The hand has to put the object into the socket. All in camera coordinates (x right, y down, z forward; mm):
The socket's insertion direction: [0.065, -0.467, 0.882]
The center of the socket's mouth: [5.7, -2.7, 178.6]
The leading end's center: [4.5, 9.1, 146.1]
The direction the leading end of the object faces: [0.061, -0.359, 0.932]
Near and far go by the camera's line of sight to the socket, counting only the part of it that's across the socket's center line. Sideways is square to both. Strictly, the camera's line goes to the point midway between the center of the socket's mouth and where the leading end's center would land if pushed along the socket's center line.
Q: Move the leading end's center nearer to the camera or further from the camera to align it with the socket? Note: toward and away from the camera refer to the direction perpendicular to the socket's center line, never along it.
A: Further

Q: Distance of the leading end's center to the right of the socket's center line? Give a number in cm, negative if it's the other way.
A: 0.08

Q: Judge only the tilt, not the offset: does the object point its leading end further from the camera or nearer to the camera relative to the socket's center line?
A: Further
